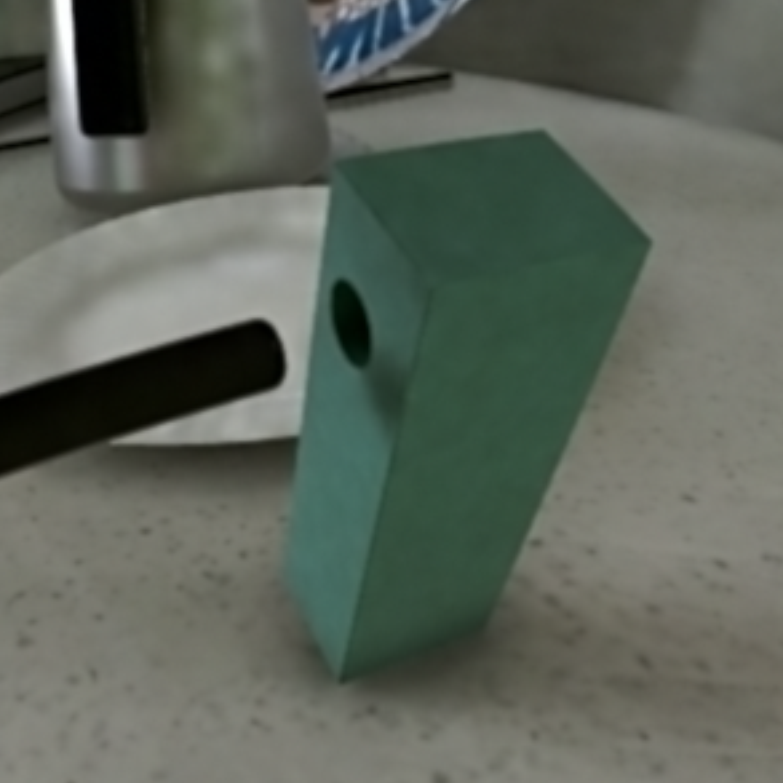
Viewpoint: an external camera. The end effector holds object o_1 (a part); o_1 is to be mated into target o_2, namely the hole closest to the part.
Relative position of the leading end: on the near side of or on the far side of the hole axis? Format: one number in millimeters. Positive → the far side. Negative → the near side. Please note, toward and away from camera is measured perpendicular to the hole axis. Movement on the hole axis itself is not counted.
+2.1
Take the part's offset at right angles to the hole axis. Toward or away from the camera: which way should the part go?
Toward the camera
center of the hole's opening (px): [350, 324]
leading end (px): [276, 350]
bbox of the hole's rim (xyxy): [330, 278, 372, 369]
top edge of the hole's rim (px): [338, 278]
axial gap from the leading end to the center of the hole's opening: 11.1 mm
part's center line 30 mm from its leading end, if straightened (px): [70, 408]
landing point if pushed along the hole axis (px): [346, 332]
